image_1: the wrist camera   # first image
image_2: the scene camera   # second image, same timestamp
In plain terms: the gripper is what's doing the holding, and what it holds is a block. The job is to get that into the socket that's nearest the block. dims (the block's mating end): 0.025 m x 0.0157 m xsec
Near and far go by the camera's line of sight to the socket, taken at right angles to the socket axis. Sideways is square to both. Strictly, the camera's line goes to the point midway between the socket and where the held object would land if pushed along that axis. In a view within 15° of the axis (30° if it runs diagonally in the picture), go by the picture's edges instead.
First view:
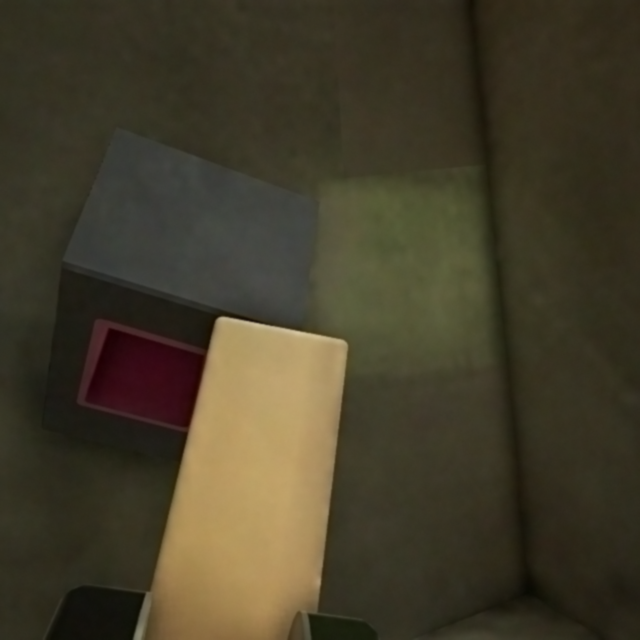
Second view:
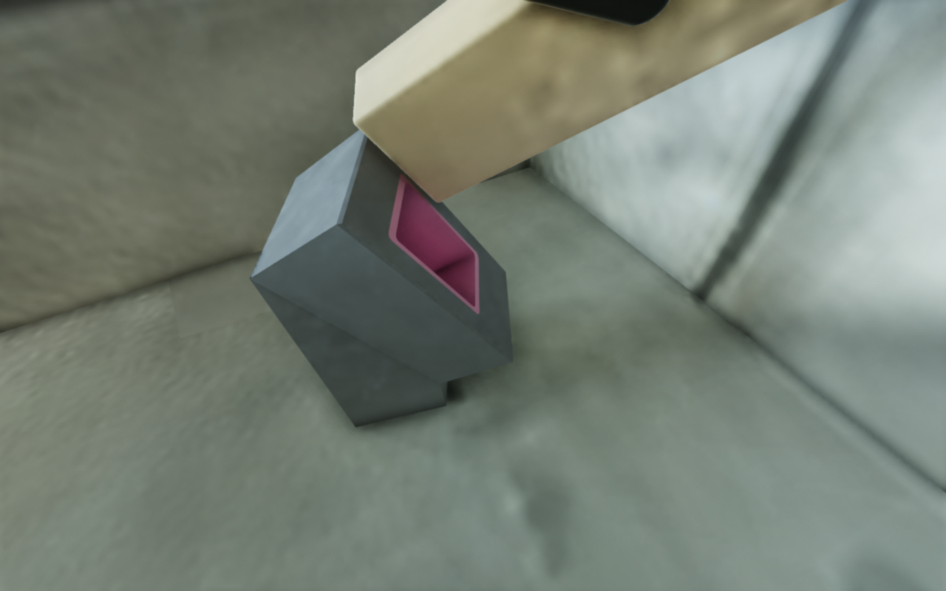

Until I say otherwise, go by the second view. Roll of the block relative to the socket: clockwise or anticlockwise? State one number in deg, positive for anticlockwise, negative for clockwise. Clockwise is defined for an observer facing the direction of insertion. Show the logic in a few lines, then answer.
Across its leading end, its midline runs from (351, 94) to (435, 180)
Matched to the socket, that would run from (353, 87) to (435, 187)
So it's rolled about 11° anticlockwise
Answer: +11

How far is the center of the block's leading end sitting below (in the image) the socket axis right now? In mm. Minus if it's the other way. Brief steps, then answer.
Leading end at (399, 143), socket at (442, 247)
Gap along the axis ≈ 2.4 mm
Pushed straight in, it lands at (390, 149)
Its miss has a component of 110.6 px toward the top of the picture
Scale that way ≈ 5.0 px/mm
Offset = 110.6 / 5.0 = 22.1 mm
Answer: -22.1

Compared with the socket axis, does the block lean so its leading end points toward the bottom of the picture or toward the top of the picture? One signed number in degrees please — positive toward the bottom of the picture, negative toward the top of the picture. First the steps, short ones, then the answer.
Leading end at (399, 143)
30 mm back along its center line: (537, 54)
If it were straight, that would be at (535, 49)
The difference has a component of 4.7 px toward the bottom of the picture
At about 6.65 px/mm, that's 4.7 / 6.65 = 0.7 mm
Its rear end leans asin(0.7 / 30) = 1° that way, so its leading end points toward the top of the picture
Answer: -1

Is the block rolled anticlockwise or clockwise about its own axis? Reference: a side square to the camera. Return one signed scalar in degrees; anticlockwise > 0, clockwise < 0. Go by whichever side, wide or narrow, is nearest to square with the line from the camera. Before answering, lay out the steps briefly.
Across its leading end, its midline runs from (351, 94) to (435, 180)
Square to the camera, that would run from (360, 80) to (432, 197)
So it's rolled about 32° anticlockwise
Answer: +32

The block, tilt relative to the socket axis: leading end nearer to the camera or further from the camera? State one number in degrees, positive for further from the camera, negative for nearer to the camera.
-2

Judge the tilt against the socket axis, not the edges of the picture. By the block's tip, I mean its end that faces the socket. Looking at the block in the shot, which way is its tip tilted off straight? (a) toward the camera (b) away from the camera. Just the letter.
a
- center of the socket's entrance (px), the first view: (150, 384)
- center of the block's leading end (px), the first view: (269, 370)
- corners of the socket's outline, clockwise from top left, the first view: (103, 326), (229, 362), (187, 428), (83, 402)
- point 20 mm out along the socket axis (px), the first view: (113, 519)
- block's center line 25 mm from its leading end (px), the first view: (238, 575)
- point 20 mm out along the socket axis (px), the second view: (525, 206)
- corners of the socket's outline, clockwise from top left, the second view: (405, 180), (474, 253), (475, 308), (395, 238)
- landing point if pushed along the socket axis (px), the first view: (272, 355)

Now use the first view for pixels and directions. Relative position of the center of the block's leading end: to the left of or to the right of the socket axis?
right

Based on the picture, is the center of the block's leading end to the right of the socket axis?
yes

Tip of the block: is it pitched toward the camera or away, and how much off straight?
Toward, 2°
